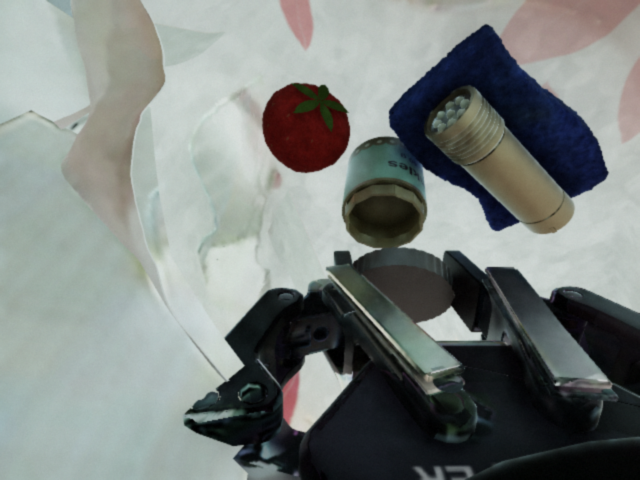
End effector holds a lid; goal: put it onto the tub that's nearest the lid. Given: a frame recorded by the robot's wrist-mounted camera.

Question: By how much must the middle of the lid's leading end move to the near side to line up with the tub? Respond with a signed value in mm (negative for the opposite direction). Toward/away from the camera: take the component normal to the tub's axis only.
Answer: 3.5
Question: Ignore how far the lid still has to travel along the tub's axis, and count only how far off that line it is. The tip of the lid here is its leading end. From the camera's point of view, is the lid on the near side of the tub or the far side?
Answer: The far side.
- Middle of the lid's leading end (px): (397, 280)
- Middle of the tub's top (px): (383, 223)
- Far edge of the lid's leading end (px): (397, 307)
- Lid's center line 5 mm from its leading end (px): (398, 289)
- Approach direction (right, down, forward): [0.13, -0.74, 0.66]
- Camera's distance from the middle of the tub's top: 19.0 cm
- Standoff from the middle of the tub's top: 34.9 mm
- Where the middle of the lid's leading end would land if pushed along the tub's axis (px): (396, 227)
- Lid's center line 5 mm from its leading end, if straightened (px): (398, 289)
